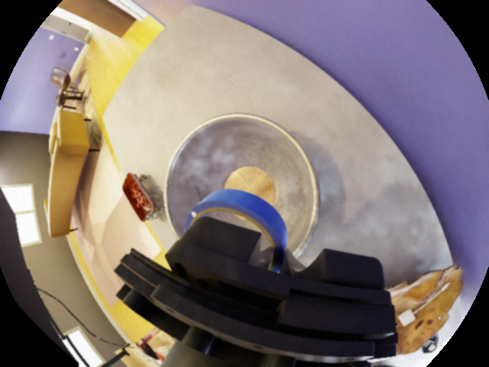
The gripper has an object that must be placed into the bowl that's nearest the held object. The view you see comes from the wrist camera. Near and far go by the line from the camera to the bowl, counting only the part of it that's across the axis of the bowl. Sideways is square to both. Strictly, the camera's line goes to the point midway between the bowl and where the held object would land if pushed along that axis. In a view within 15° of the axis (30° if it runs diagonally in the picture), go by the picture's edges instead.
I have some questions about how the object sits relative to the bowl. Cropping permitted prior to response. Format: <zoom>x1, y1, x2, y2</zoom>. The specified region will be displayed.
<zoom>150, 77, 440, 367</zoom>
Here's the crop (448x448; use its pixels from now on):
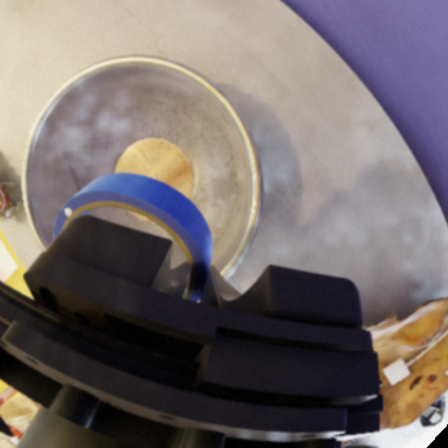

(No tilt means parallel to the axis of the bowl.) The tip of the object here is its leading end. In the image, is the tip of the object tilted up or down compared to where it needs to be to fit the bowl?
up

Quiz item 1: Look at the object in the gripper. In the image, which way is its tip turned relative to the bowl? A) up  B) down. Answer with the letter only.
A

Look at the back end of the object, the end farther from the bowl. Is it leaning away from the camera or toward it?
Away

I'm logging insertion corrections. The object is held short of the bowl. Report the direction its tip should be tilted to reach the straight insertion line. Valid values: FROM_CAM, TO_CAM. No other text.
FROM_CAM

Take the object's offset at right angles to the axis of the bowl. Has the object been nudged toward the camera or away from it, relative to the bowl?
Toward it

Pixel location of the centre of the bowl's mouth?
(121, 190)

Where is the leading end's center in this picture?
(137, 242)

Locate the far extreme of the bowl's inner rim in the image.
(40, 238)

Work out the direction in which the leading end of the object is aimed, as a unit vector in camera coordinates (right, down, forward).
[0.32, -0.33, 0.89]

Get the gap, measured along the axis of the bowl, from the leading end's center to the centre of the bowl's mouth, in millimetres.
24

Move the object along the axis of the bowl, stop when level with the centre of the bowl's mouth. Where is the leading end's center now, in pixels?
(149, 232)

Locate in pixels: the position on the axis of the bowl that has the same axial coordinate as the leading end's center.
(106, 195)
